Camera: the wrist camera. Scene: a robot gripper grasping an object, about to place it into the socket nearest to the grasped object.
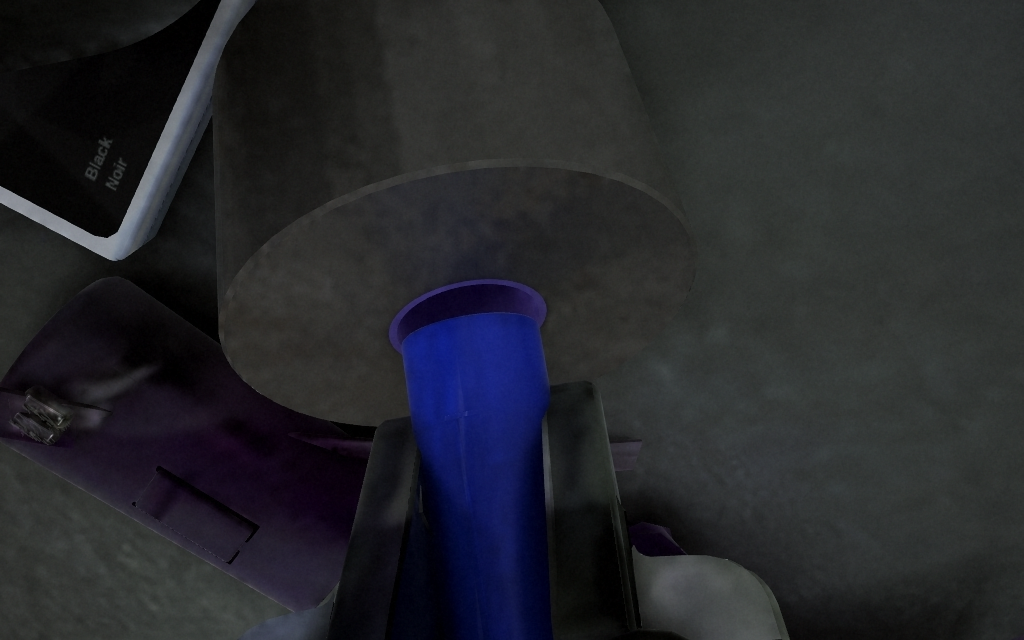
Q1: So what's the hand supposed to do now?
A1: Tilt the object's back end 3 deg to the right and 13 deg nearer to the camera, pivoting on its leading end. Move the object 8.9 mm further from the camera. Then push it straight in.
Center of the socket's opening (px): [468, 325]
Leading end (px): [470, 335]
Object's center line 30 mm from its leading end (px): [509, 587]
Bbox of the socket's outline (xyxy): [396, 284, 538, 361]
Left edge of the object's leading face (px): [401, 346]
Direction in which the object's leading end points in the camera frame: [-0.16, -0.94, 0.29]
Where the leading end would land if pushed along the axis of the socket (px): [461, 290]
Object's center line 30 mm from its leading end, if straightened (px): [520, 577]
